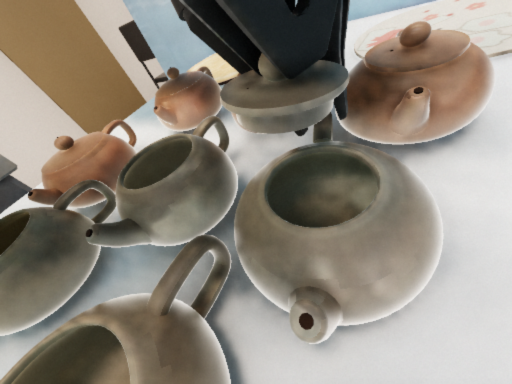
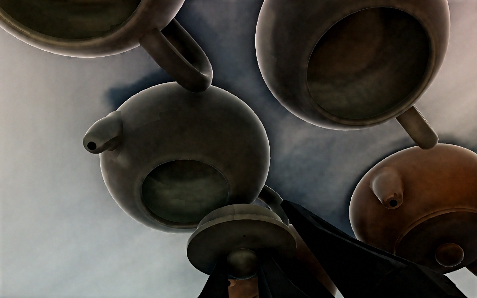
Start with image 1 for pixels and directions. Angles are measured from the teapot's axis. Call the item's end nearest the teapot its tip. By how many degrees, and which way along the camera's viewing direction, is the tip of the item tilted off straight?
3° toward the camera
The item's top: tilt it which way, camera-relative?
Toward the camera.
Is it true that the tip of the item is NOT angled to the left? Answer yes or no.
no
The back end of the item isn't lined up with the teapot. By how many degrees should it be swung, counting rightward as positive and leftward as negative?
-7°
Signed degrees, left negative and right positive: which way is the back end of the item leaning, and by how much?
+7°
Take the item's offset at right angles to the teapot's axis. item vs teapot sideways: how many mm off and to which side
7 mm, left
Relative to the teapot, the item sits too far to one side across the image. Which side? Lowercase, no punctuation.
left
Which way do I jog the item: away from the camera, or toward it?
toward
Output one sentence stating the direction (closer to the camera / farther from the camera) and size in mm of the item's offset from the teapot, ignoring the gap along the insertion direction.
The item is 22 mm farther from the camera.
